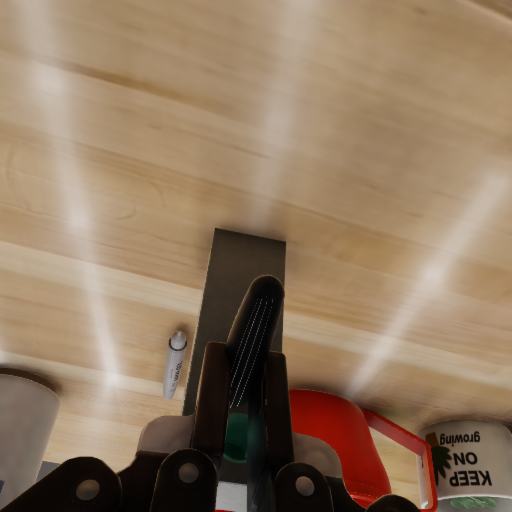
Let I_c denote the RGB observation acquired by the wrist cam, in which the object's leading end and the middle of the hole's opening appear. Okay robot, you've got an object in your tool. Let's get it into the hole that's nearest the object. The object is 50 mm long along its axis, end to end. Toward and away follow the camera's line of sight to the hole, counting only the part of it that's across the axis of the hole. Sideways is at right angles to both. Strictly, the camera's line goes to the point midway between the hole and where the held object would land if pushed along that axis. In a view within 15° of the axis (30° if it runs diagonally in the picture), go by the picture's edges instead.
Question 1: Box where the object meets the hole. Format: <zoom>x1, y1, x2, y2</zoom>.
<zoom>110, 300, 320, 510</zoom>
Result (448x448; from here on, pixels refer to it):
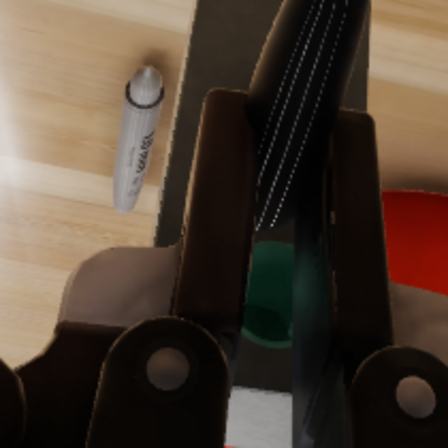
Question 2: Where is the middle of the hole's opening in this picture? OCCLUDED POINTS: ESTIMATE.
(278, 290)
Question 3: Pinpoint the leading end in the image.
(262, 194)
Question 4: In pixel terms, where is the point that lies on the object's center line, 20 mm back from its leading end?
(289, 115)
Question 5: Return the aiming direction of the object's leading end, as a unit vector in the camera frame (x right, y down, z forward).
[-0.21, 0.72, 0.67]
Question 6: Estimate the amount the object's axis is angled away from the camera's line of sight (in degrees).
32
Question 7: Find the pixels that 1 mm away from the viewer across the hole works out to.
6.3
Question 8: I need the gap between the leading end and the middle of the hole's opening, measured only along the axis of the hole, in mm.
21.4
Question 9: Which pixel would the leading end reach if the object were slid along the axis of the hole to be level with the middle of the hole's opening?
(239, 247)
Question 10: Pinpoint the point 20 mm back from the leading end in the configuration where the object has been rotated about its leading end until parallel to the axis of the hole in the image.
(288, 133)
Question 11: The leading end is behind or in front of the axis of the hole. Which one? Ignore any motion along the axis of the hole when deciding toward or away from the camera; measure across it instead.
behind
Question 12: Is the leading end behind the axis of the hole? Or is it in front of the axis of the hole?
behind
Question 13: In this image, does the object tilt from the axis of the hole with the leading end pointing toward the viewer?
yes
